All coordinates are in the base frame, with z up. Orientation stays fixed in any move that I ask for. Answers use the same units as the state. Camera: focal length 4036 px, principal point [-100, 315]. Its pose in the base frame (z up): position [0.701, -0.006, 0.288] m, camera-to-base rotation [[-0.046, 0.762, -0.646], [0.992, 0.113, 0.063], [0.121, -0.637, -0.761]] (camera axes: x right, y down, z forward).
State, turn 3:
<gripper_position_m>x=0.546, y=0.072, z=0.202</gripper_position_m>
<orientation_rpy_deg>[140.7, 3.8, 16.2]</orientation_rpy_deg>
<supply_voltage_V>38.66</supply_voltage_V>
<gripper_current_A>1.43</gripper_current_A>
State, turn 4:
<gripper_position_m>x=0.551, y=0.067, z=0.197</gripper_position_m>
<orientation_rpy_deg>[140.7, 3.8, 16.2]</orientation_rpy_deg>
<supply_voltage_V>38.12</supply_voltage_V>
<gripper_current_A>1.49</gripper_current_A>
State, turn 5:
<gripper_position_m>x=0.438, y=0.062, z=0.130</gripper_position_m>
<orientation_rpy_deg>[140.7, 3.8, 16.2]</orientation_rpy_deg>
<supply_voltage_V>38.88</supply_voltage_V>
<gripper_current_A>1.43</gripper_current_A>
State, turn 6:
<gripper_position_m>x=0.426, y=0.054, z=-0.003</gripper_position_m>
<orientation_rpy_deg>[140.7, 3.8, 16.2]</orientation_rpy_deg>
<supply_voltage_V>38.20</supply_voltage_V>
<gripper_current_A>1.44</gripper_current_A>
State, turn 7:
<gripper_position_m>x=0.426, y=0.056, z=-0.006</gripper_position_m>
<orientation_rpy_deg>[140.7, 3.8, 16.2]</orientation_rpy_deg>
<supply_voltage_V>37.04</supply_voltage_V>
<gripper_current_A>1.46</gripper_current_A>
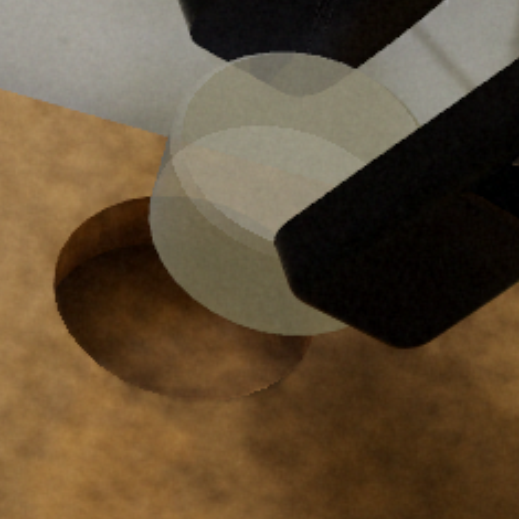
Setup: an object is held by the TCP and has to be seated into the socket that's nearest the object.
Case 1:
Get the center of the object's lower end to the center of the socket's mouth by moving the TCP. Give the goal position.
x=0.428, y=0.048, z=-0.016
